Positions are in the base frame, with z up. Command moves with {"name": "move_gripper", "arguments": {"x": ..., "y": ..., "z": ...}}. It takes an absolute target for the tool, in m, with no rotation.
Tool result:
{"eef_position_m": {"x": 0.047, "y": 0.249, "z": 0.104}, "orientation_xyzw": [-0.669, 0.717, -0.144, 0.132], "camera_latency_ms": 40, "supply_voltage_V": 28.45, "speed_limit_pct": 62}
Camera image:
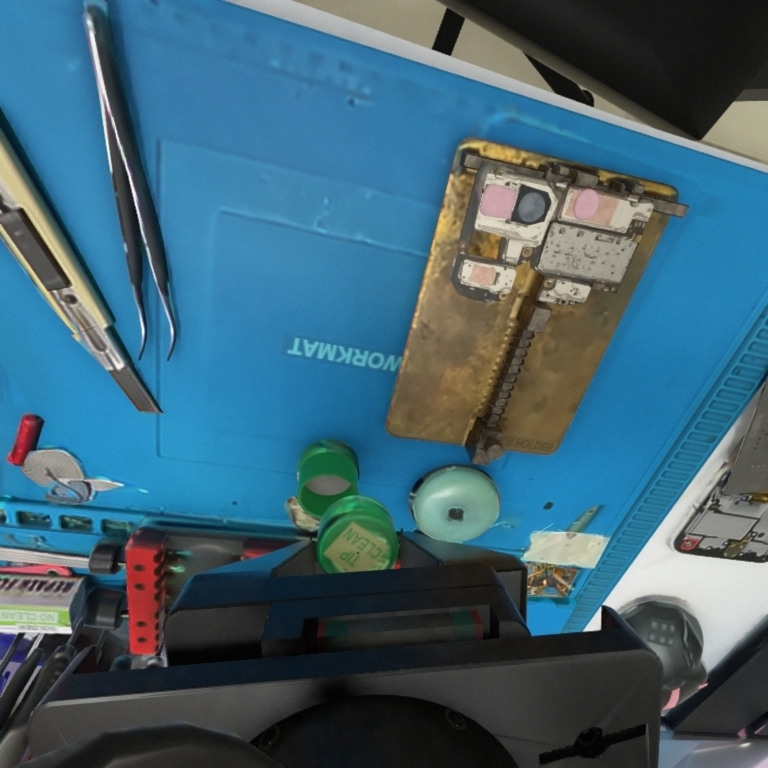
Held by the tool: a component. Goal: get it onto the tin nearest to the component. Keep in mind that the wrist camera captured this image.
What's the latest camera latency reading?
40 ms

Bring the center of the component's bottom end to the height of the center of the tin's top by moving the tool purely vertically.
{"name": "move_gripper", "arguments": {"x": 0.047, "y": 0.249, "z": 0.083}}

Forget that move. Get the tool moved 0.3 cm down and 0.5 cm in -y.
{"name": "move_gripper", "arguments": {"x": 0.047, "y": 0.244, "z": 0.101}}
